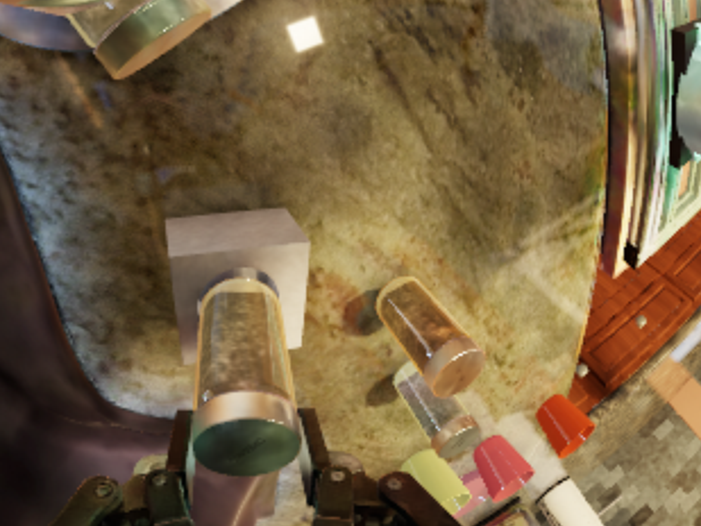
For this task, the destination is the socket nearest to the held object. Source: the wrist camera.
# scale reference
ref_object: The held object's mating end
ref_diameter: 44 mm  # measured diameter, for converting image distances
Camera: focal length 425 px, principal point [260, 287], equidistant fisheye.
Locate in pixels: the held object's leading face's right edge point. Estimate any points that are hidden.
[278, 300]
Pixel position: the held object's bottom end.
[240, 308]
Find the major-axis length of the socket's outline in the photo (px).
82
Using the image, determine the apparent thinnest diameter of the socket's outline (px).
65
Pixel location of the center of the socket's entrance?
[239, 303]
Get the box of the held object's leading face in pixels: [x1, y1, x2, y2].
[202, 276, 279, 337]
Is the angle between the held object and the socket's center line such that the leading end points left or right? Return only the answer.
right
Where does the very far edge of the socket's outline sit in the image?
[249, 332]
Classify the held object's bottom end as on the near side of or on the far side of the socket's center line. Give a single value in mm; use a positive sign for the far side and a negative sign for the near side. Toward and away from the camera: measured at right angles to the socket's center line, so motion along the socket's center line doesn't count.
0.2
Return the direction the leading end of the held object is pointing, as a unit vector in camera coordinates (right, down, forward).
[-0.06, -0.57, 0.82]
